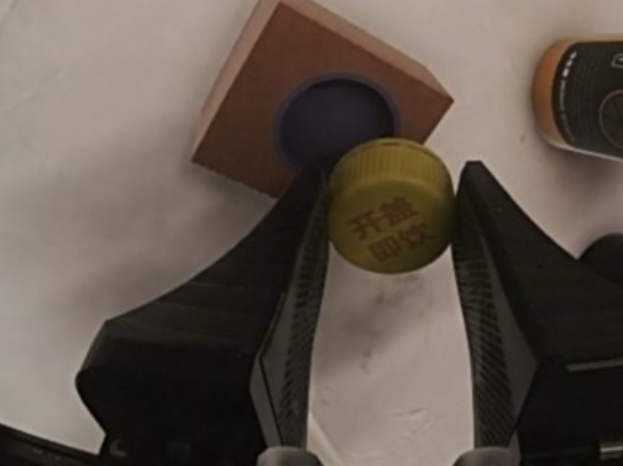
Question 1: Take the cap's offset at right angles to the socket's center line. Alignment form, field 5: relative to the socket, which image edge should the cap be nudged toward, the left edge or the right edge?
Left edge
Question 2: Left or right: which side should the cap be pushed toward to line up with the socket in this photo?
left
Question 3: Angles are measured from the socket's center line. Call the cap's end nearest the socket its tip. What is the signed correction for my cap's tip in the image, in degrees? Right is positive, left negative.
-12°
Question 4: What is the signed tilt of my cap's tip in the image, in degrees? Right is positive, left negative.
12°
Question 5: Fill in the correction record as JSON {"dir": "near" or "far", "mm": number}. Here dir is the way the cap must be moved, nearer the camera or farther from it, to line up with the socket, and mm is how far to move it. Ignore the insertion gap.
{"dir": "near", "mm": 10}
